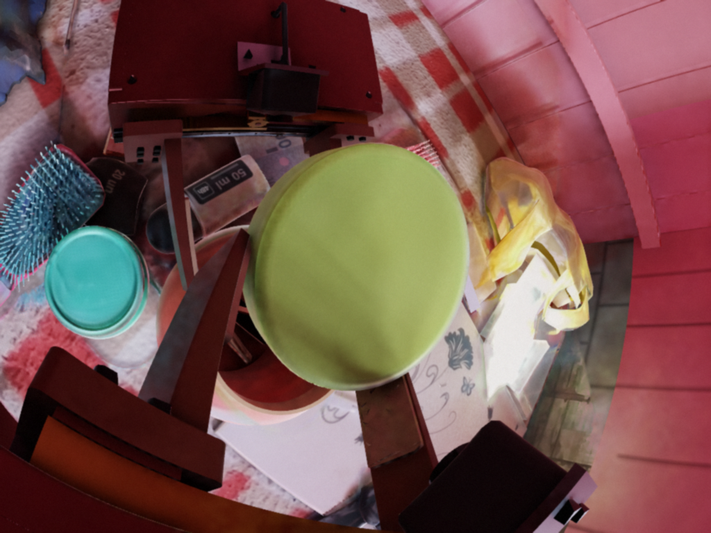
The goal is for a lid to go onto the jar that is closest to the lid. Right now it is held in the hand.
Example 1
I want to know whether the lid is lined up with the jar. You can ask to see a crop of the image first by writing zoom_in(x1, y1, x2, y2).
zoom_in(170, 50, 610, 490)
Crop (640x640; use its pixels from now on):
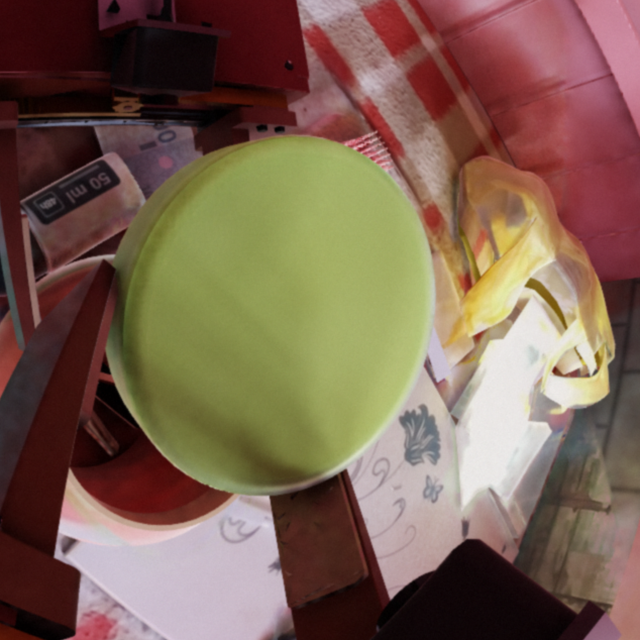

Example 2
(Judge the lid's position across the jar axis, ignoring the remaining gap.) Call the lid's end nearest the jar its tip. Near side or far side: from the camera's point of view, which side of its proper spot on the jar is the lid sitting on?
Far side

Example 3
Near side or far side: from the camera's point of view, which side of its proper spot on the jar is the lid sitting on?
Far side

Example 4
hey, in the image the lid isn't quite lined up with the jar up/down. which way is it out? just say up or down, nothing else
up

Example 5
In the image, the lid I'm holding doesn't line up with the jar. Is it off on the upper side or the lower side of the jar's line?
upper

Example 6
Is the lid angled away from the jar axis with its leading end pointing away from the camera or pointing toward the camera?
Away

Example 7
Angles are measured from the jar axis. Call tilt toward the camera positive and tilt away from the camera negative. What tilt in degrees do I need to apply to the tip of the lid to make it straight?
+3°

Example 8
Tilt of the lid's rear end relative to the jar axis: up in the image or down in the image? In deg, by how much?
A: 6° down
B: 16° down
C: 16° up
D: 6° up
B

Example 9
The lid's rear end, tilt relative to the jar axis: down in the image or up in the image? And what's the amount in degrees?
Down, 16°

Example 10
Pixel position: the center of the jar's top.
(172, 413)

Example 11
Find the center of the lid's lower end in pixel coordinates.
(273, 314)

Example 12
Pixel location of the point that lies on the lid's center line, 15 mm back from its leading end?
(307, 326)

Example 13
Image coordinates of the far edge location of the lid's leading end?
(393, 327)

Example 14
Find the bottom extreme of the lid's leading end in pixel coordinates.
(248, 469)

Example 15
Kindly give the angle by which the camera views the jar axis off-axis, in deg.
24°

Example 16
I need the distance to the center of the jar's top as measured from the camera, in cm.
16.1 cm

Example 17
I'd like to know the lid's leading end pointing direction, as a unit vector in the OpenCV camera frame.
[-0.50, -0.19, 0.85]

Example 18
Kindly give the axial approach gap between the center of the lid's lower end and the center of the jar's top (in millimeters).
46 mm

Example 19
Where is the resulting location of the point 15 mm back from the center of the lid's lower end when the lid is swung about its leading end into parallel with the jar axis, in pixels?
(312, 308)

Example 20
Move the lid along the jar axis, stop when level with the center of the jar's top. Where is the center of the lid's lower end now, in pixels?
(192, 326)

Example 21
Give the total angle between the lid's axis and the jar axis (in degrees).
16°
